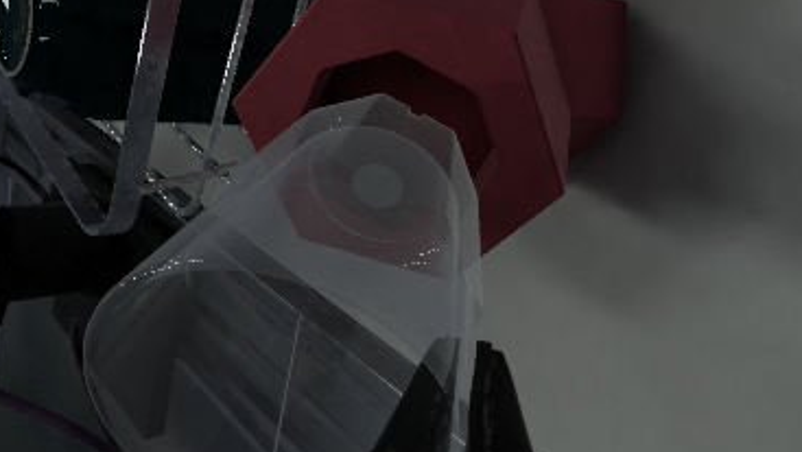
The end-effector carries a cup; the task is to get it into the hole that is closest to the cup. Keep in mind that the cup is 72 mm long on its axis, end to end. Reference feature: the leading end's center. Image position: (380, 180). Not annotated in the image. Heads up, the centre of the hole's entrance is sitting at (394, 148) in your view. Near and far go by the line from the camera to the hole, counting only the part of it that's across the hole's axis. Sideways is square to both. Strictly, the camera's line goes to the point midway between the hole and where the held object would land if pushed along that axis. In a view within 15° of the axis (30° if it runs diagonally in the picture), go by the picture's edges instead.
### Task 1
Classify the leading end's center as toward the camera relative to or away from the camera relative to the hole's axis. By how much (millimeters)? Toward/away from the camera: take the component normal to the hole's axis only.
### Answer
0 mm
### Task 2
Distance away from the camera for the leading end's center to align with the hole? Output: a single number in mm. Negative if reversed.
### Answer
0
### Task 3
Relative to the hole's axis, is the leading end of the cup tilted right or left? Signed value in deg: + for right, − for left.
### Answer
-1.3
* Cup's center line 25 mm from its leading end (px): (352, 241)
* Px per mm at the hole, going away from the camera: 3.2
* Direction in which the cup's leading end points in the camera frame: [0.18, -0.47, 0.86]
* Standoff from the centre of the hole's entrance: 15 mm
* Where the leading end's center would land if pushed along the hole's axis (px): (395, 149)
